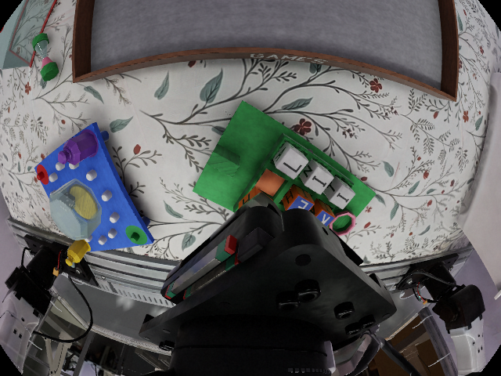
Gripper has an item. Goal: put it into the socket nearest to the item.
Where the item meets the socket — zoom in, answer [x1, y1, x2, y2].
[190, 110, 310, 230]
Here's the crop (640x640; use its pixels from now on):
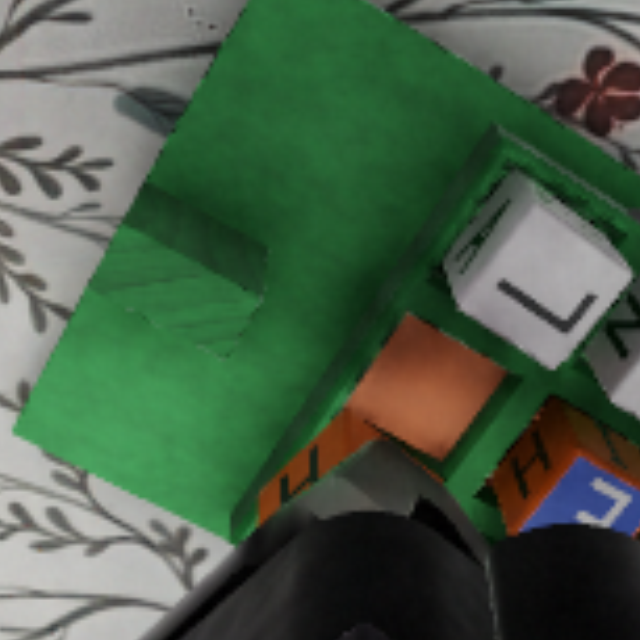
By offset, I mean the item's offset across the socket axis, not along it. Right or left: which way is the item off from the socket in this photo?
It's off to the left.
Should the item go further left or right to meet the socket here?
right
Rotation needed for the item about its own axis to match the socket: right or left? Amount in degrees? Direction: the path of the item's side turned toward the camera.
10° left
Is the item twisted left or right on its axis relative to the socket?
right
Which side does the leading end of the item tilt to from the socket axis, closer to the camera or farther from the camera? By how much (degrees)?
3° closer
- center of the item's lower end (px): [350, 486]
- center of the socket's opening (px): [427, 399]
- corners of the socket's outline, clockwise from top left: [407, 310], [523, 377], [446, 480], [331, 420]
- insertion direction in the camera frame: [-0.01, -0.46, 0.89]
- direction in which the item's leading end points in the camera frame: [-0.02, -0.50, 0.86]
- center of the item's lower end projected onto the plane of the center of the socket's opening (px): [345, 407]
